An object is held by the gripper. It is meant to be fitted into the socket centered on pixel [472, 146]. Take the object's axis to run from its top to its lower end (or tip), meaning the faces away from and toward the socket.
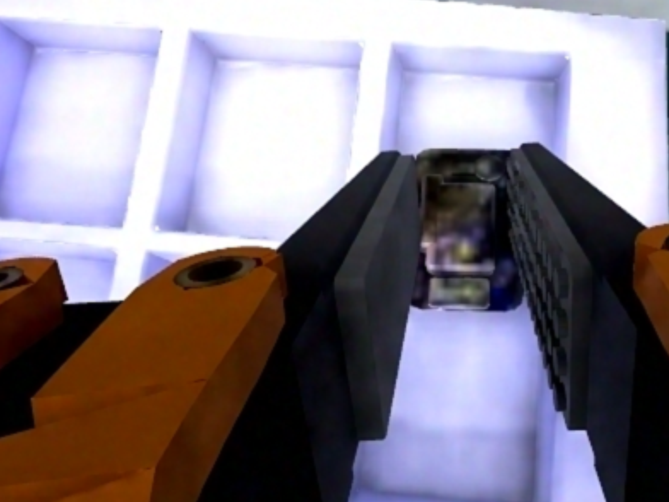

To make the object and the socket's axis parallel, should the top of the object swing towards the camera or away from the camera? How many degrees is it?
8.8° towards
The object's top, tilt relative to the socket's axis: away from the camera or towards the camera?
Away
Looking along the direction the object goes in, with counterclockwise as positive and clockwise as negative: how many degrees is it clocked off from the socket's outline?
3.0°
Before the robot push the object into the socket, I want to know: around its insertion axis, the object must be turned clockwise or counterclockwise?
Clockwise
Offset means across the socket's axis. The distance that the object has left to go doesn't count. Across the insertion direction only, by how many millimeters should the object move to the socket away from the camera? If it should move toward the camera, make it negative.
+22 mm
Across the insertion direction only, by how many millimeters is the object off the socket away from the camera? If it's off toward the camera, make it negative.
-22 mm
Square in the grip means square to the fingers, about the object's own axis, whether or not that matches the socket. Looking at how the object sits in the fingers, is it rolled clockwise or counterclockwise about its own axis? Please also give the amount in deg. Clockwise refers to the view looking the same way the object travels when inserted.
4.6° clockwise
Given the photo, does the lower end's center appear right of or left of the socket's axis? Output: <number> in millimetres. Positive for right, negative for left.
-2
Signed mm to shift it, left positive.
-2 mm
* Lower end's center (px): (466, 227)
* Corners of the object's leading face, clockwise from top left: (415, 150), (522, 152), (523, 313), (404, 309)
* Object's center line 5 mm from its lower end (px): (466, 219)
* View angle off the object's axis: 20.5°
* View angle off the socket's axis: 20.7°
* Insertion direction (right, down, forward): [0.02, 0.18, 0.98]
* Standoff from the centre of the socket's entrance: 5 mm
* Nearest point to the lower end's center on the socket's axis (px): (472, 138)
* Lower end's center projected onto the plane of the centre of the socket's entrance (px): (466, 231)
